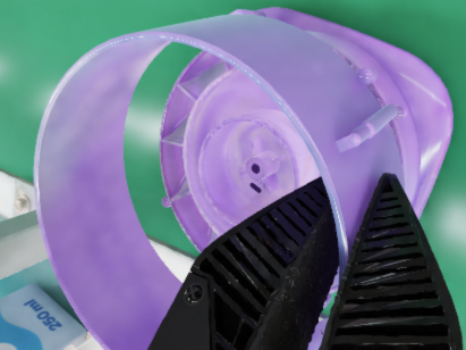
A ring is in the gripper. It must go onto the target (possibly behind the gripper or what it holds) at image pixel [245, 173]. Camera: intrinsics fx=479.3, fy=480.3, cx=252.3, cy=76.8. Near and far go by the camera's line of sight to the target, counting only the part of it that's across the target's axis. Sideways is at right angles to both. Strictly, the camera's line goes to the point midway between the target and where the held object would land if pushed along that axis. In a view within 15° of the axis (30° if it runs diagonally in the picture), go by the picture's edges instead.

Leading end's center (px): (240, 175)
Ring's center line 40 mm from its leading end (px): (178, 212)
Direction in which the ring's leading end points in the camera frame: [0.48, -0.12, 0.87]
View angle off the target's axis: 33°
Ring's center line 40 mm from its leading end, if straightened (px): (178, 206)
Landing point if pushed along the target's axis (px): (260, 166)
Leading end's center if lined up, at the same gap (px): (225, 183)

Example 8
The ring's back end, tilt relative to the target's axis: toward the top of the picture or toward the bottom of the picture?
Down

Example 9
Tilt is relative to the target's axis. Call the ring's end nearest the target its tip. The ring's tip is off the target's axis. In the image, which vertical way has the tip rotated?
Up

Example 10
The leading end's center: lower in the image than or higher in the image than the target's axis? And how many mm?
Higher, 0.1 mm

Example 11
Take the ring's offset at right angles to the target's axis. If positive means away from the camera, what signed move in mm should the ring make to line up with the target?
+8.4 mm

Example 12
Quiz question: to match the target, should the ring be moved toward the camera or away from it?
Away from it
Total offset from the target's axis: 8.4 mm
